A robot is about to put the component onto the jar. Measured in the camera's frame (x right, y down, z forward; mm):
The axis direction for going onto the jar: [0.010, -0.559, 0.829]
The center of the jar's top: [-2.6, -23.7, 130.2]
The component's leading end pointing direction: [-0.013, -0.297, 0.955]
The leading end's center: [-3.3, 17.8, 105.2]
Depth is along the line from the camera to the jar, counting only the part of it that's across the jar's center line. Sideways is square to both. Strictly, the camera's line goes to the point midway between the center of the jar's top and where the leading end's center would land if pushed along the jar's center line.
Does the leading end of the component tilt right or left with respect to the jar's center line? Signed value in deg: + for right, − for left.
0
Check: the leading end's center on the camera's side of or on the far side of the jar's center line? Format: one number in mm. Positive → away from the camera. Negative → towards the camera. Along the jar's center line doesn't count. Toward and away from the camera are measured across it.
+20
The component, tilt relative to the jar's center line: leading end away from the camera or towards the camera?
Away
